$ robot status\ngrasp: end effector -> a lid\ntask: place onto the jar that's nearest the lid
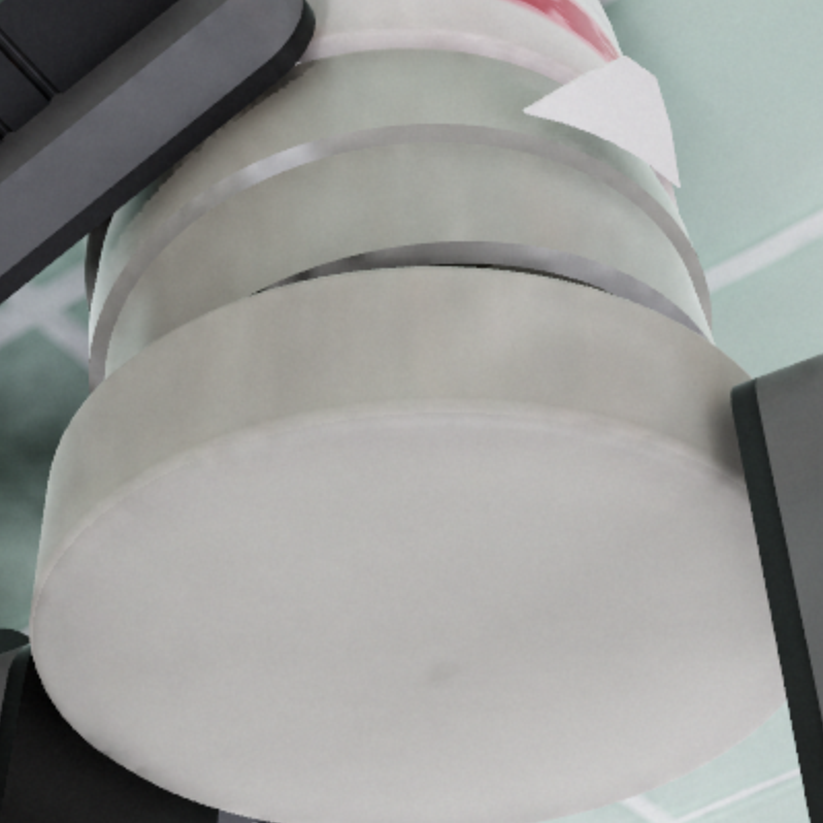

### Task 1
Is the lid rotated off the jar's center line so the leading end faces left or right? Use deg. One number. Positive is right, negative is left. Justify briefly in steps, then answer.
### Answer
Leading end at (435, 534)
10 mm back along its center line: (440, 651)
If it were straight, that would be at (457, 646)
The difference has a component of 17.8 px left
At about 14.66 px/mm, that's 17.8 / 14.66 = 1.2 mm
Its back end leans asin(1.2 / 10) = 7° that way, so its leading end points right
Final answer: 7
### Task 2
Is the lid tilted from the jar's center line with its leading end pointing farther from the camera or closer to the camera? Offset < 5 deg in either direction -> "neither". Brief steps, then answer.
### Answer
If it were straight, the lid would be seen about 51° from end-on
It's seen about 53° from end-on
Its back end leans 53 - 51 = 2° farther from the camera, so its leading end points closer to the camera
Final answer: neither
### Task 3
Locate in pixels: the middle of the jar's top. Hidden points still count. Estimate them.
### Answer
(434, 485)
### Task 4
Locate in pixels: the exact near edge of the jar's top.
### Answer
(388, 245)
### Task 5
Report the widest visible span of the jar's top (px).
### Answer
631
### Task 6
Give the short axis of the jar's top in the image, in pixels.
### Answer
414
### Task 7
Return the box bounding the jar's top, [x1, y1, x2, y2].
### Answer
[108, 241, 734, 663]
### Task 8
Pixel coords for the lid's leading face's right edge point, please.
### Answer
(798, 501)
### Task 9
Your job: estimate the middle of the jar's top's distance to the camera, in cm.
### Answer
11.2 cm
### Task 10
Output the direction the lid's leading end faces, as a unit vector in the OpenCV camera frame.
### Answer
[-0.10, -0.81, 0.58]
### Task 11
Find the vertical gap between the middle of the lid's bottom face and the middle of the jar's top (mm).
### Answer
4.1
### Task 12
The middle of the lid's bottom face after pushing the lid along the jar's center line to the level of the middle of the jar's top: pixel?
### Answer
(427, 491)
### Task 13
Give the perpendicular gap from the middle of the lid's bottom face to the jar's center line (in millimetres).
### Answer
0.8
